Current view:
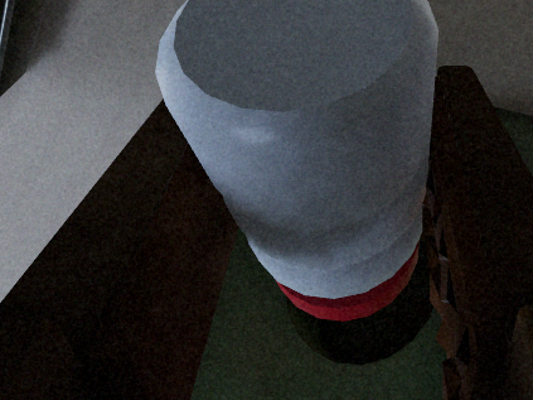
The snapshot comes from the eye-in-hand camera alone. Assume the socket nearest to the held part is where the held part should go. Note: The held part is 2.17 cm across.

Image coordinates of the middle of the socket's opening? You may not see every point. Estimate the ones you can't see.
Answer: (361, 273)
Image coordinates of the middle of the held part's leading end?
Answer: (346, 244)
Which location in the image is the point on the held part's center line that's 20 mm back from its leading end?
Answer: (330, 174)
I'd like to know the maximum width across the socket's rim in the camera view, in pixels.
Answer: 169
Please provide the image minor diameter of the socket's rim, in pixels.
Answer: 149
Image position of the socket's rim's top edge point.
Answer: (364, 198)
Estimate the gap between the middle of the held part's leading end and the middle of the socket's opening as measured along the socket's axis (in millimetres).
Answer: 4.8
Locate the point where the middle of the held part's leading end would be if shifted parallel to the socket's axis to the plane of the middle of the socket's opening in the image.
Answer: (355, 256)
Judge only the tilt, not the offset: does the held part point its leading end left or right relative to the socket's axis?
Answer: left
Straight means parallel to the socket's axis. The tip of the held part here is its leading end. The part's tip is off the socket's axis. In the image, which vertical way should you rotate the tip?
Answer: Up
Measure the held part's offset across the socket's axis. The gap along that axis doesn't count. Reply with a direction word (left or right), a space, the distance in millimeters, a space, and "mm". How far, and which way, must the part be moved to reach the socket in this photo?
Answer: right 1.0 mm
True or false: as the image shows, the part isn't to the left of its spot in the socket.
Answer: False
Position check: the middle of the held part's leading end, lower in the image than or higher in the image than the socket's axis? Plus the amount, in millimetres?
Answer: 2.7 mm higher
